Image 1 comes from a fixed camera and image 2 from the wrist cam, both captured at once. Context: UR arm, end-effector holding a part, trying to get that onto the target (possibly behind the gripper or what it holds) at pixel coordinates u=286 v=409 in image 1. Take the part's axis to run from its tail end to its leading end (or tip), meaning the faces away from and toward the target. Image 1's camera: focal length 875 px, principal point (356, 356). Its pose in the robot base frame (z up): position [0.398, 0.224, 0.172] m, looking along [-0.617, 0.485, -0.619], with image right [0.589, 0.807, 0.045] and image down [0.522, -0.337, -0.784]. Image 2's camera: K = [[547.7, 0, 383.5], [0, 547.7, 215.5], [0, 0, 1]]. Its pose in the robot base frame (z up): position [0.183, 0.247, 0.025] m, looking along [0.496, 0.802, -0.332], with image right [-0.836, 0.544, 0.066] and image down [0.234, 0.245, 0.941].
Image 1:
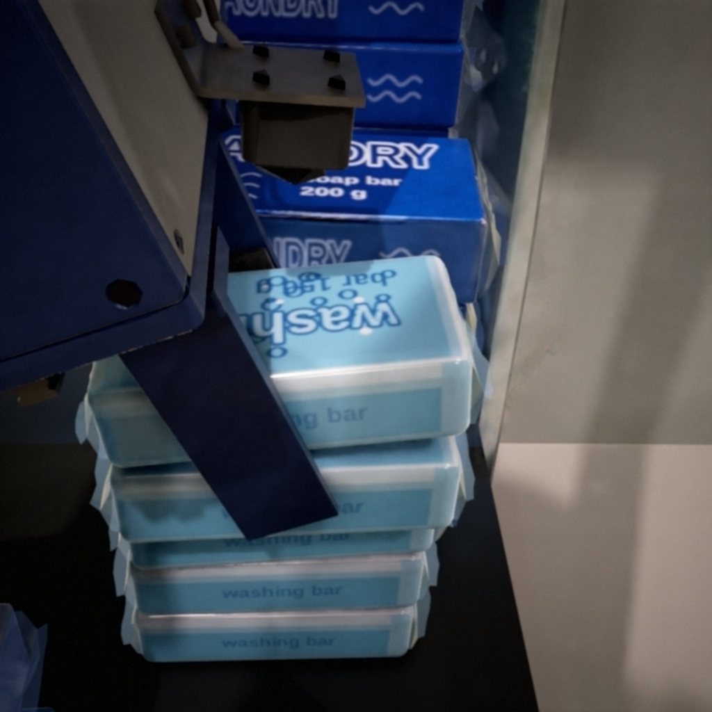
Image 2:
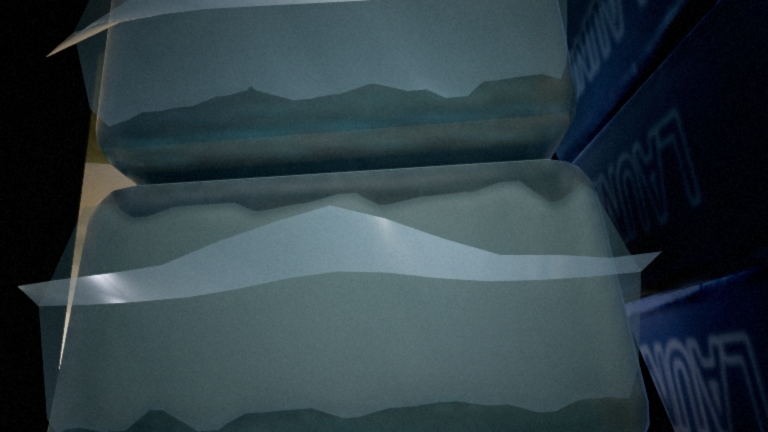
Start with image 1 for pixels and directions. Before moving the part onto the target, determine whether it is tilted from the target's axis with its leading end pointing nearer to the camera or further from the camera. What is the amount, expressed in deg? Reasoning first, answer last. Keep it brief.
If it were straight, the part would be seen about 49° from end-on
It's seen about 49° from end-on
Its tail end leans 49 - 49 = 0°
=> 0°
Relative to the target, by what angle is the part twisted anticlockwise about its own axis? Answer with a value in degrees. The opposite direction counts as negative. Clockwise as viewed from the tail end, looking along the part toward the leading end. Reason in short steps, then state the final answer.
Across its leading end, its midline runs from (123, 410) to (451, 379)
Matched to the target, that would run from (123, 411) to (451, 377)
So it's rolled about 1° clockwise
=> -1
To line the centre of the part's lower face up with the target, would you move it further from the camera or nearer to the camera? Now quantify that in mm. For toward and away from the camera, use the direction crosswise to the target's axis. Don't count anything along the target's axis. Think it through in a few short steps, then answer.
Image 1: leading end at (288, 394), target at (286, 409)
Image 2: leading end at (368, 297), target at (368, 263)
Let g be the gap along the axis, d the offset away from image 1's camera, and s the offset to the right in image 1
s ≈ 0.7 mm
In image 1 it looks 4.3 mm out along the axis: 0.74 g + 0.67 d = 4.3
In image 2 it looks -0.4 mm across the axis (right is positive): 1.0 d + 0.02 s = -0.4
Solving: g = 6.2 mm, d = -0.4 mm
=> Further, 0.4 mm
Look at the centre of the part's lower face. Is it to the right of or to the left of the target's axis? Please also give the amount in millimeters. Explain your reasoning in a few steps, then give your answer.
Leading end at (288, 394), target at (286, 409)
Gap along the axis ≈ 6.1 mm
Pushed straight on, it lands at (288, 410)
Its miss has a component of 2.4 px to the right
Scale that way ≈ 3.44 px/mm
Offset = 2.4 / 3.44 = 0.7 mm
=> Right, 0.7 mm
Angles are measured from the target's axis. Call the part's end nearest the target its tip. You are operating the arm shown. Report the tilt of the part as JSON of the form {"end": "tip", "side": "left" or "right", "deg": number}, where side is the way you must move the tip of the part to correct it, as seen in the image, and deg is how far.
{"end": "tip", "side": "left", "deg": 6}
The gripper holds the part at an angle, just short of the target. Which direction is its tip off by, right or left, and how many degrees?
Right, 6 degrees
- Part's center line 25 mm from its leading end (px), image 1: (279, 325)
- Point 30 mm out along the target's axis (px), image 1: (286, 327)
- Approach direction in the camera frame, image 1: [-0.05, 0.78, 0.62]
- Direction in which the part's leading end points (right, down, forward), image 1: [0.05, 0.77, 0.63]
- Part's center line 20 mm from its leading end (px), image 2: (373, 417)
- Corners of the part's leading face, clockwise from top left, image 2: (95, 177), (583, 145), (474, 344), (285, 356)
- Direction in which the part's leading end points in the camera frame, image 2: [-0.05, -0.91, 0.42]
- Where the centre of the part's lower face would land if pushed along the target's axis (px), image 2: (366, 264)
